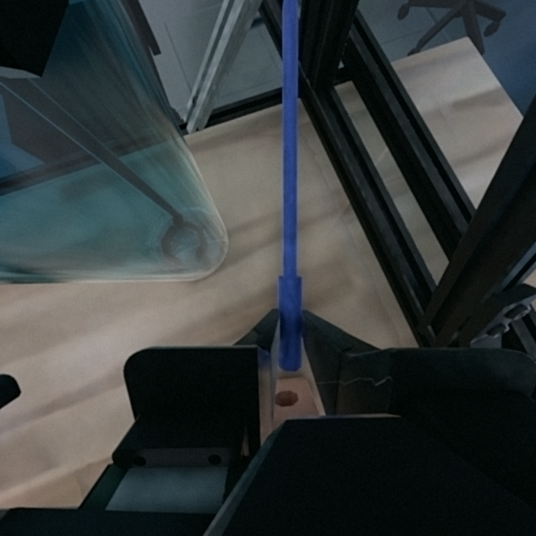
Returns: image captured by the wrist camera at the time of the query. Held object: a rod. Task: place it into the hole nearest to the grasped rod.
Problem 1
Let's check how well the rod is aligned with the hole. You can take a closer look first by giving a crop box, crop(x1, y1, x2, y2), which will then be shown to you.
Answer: crop(210, 270, 380, 440)
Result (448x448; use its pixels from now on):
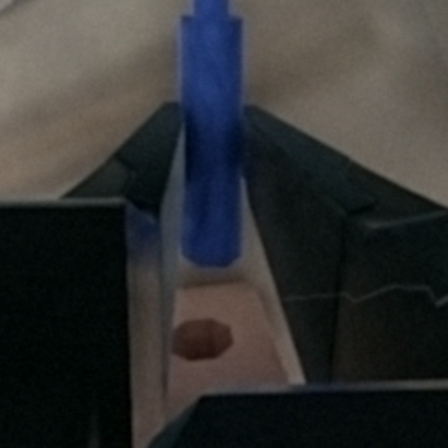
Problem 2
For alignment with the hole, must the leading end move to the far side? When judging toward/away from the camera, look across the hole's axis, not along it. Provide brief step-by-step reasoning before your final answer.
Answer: Leading end at (210, 248), hole at (200, 338)
Gap along the axis ≈ 21.2 mm
Pushed straight in, it lands at (222, 347)
Its miss has a component of 11.0 px to the near side
Scale that way ≈ 2.75 px/mm
Offset = 11.0 / 2.75 = 4.0 mm
Final answer: Yes
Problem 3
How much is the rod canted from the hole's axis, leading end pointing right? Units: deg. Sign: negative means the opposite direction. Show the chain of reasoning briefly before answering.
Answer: Leading end at (210, 248)
50 mm back along its center line: (210, 38)
If it were straight, that would be at (184, 37)
The difference has a component of 23.8 px right
At about 4.18 px/mm, that's 23.8 / 4.18 = 5.7 mm
Its rear end leans asin(5.7 / 50) = 7° that way, so its leading end points left
Final answer: -7
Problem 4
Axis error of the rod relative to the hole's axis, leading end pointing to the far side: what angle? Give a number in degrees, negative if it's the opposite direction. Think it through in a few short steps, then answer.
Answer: If it were straight, the rod would be seen about 68° from end-on
It's seen about 57° from end-on
Its rear end leans 68 - 57 = 11° to the near side, so its leading end points to the far side
Final answer: 11
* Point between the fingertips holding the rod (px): (207, 127)
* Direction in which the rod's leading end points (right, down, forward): [0.01, 1.00, 0.06]
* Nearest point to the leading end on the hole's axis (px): (189, 243)
